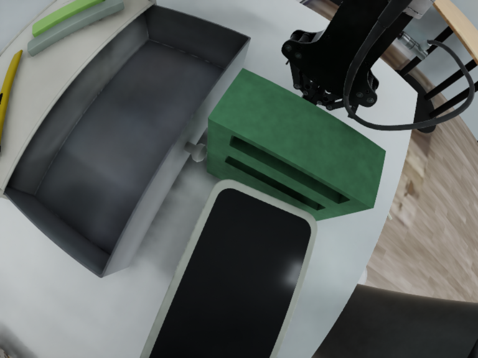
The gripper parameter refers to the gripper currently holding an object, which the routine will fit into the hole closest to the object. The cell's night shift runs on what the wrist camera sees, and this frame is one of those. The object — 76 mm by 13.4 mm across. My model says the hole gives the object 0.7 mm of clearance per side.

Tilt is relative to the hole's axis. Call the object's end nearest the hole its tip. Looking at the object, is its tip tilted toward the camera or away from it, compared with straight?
away
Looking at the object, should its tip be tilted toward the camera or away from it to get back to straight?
toward
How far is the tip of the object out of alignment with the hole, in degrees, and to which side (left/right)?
6 degrees, left
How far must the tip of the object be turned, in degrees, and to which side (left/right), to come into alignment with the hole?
6 degrees, right
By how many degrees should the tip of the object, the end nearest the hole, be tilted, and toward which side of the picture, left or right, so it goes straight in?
6° to the right
